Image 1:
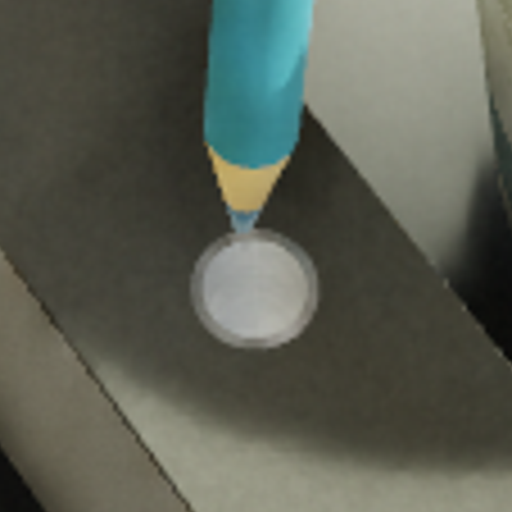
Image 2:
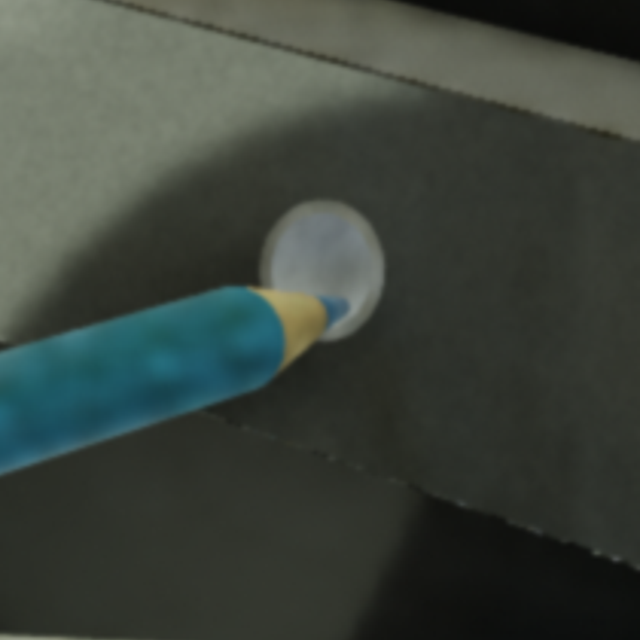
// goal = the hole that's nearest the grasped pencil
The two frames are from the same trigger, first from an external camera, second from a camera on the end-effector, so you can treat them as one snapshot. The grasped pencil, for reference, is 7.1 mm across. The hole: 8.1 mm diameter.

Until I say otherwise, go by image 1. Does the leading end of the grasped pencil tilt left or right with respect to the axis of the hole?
left

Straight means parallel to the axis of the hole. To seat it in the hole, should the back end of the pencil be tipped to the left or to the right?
left

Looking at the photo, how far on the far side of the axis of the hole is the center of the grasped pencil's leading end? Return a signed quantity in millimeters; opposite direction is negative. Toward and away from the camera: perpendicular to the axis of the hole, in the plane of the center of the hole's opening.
4

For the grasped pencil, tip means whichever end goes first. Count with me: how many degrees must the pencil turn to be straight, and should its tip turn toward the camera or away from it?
8 degrees, away from the camera.

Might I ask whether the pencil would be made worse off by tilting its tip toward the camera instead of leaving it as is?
Yes
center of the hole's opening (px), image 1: [254, 288]
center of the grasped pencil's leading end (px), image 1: [241, 229]
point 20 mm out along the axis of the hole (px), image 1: [255, 184]
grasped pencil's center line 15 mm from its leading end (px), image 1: [251, 125]
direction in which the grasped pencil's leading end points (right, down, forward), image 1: [0.03, 0.58, 0.82]
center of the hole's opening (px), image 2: [321, 270]
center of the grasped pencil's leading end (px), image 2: [343, 305]
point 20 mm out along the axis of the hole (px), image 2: [160, 273]
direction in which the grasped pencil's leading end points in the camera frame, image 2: [0.66, -0.18, 0.73]
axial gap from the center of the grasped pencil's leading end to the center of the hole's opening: 2 mm
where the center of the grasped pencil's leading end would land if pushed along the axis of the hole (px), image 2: [361, 305]
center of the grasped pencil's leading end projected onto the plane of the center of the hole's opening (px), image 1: [241, 241]

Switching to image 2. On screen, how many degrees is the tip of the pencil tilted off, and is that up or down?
8°, up

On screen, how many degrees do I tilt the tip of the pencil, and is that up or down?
8°, down
